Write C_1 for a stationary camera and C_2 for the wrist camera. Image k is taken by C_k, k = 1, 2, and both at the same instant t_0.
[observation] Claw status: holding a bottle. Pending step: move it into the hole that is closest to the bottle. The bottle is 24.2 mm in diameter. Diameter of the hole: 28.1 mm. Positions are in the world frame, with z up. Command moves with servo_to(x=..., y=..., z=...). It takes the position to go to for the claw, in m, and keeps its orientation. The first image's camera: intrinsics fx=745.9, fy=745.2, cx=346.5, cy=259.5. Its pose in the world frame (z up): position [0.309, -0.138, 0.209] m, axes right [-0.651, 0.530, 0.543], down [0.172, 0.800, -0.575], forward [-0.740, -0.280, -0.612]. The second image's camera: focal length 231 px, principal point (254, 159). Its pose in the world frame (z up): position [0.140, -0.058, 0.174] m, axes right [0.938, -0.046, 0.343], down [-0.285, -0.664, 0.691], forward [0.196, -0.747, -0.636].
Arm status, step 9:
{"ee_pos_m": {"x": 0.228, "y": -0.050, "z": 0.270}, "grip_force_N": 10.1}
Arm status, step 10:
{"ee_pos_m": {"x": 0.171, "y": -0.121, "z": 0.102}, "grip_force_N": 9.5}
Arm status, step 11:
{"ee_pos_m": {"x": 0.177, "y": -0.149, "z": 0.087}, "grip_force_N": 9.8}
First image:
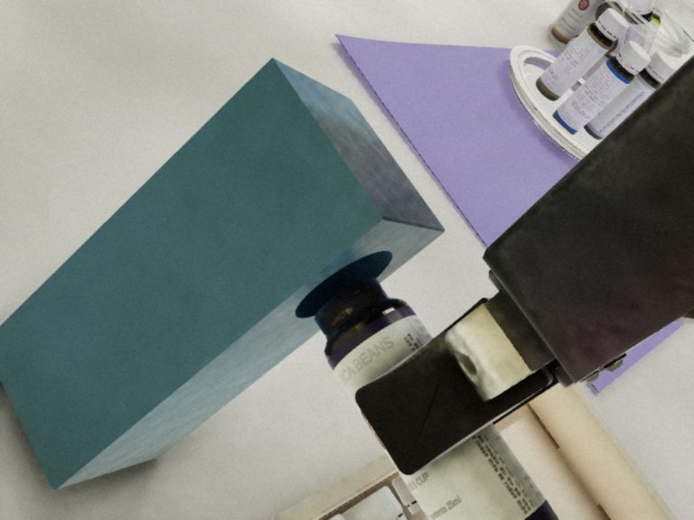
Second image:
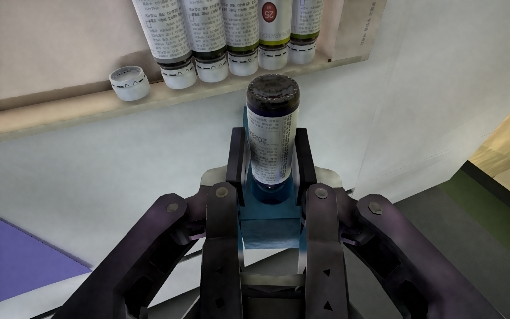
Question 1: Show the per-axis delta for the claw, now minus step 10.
{"x": 0.006, "y": -0.028, "z": -0.015}
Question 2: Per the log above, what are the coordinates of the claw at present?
{"x": 0.177, "y": -0.149, "z": 0.087}
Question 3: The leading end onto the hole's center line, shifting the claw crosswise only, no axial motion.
servo_to(x=0.177, y=-0.149, z=0.089)
